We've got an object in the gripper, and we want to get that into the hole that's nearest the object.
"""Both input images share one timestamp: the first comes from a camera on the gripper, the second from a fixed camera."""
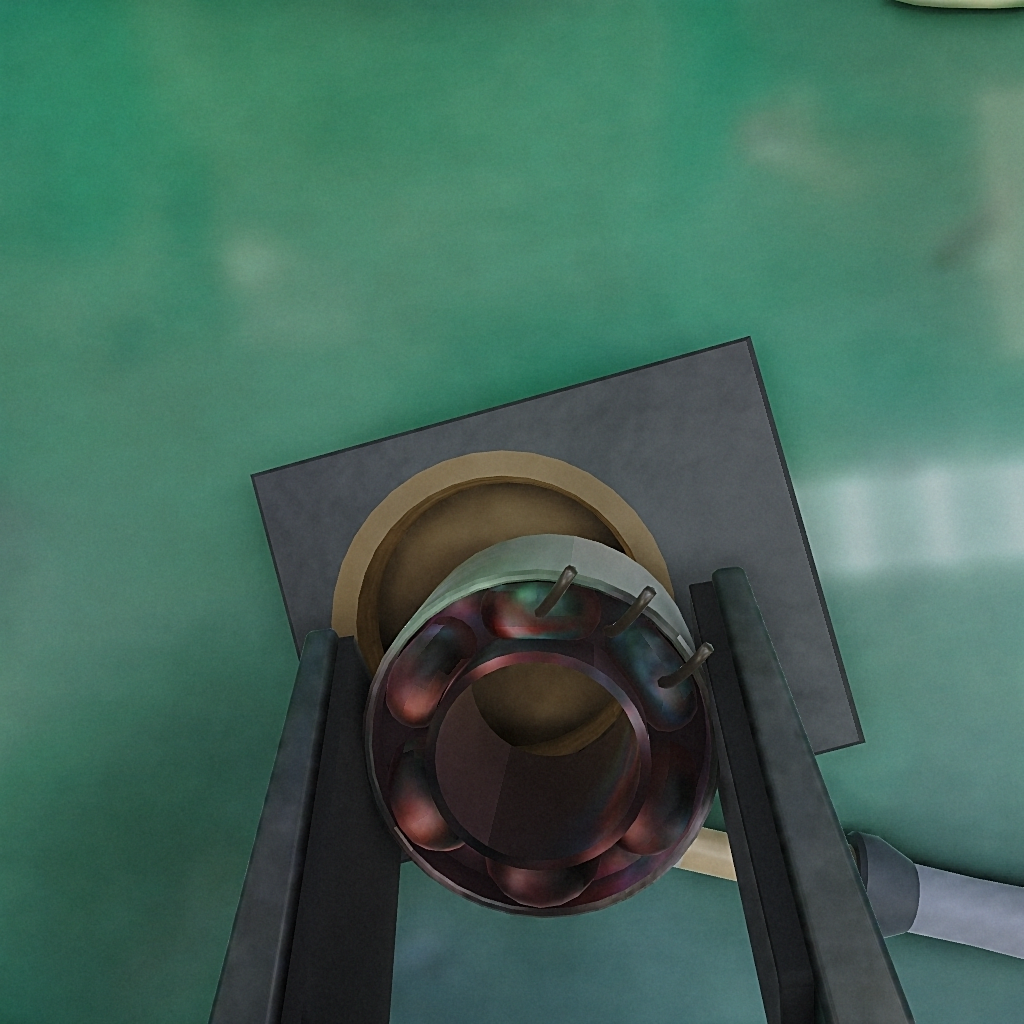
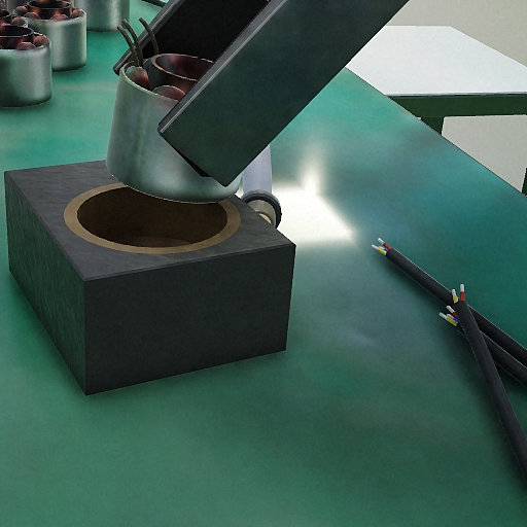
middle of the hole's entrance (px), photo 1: (502, 623)
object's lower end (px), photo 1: (550, 676)
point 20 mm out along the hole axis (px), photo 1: (494, 634)
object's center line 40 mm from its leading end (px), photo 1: (535, 771)
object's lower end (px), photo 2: (172, 174)
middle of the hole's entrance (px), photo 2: (153, 214)
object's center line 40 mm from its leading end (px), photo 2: (195, 58)
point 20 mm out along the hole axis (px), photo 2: (154, 157)
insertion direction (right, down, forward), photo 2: [-0.07, 0.89, 0.45]
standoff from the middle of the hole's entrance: 11.0 mm
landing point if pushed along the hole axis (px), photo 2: (171, 204)
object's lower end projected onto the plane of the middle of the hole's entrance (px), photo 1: (551, 667)

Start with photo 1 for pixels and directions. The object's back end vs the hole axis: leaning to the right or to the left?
left

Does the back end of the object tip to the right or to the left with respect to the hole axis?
left

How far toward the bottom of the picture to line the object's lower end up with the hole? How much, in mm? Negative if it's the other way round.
-7.4

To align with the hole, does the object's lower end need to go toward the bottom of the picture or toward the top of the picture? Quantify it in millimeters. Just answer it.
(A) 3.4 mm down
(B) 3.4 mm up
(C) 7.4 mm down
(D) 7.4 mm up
D

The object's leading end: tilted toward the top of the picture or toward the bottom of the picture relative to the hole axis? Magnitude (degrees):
up, 8 degrees

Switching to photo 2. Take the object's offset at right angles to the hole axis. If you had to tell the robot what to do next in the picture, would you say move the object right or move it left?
I'd say move it left.

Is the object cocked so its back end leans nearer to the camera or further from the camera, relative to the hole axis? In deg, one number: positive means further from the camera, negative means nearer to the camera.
-1
